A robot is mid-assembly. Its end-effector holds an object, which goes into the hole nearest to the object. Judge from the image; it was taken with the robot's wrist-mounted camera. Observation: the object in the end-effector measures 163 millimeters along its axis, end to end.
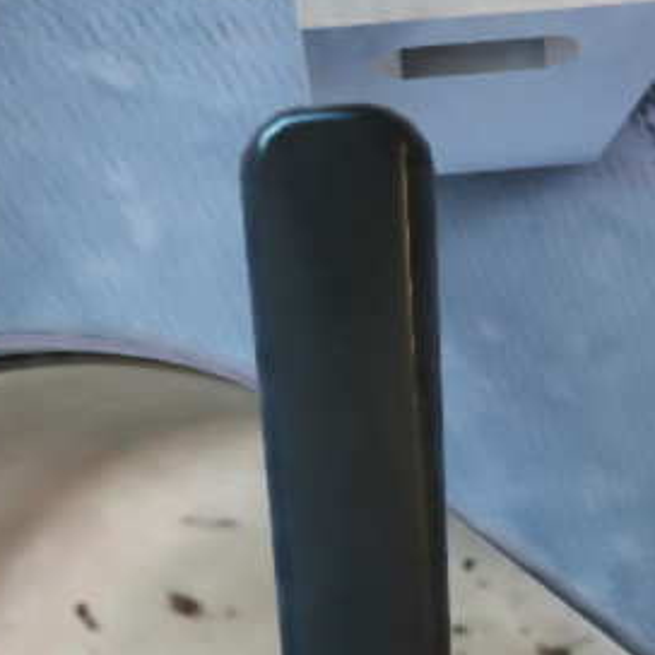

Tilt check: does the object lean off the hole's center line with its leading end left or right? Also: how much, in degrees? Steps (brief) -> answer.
Leading end at (331, 108)
30 mm back along its center line: (350, 437)
If it were straight, that would be at (356, 436)
The difference has a component of 6.2 px left
At about 10.88 px/mm, that's 6.2 / 10.88 = 0.6 mm
Its tail end leans asin(0.6 / 30) = 1° that way, so its leading end points right
Answer: 1° right

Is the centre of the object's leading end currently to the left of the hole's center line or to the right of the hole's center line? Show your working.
Leading end at (331, 108), hole at (478, 58)
Gap along the axis ≈ 3.9 mm
Pushed straight in, it lands at (328, 64)
Its miss has a component of 150.2 px left
Scale that way ≈ 10.93 px/mm
Offset = 150.2 / 10.93 = 13.7 mm
Answer: Left

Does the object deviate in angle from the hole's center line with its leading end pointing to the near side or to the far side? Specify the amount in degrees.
1° to the near side

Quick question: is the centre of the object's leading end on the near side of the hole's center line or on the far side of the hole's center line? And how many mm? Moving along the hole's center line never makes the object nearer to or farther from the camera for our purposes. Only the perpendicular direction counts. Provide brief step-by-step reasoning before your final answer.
Leading end at (331, 108), hole at (478, 58)
Gap along the axis ≈ 3.9 mm
Pushed straight in, it lands at (328, 64)
Its miss has a component of 6.8 px to the near side
Scale that way ≈ 2.65 px/mm
Offset = 6.8 / 2.65 = 2.6 mm
Answer: 2.6 mm to the near side
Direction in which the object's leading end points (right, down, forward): [-0.06, -1.00, -0.05]
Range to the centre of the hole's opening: 16.4 cm
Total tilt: 2°
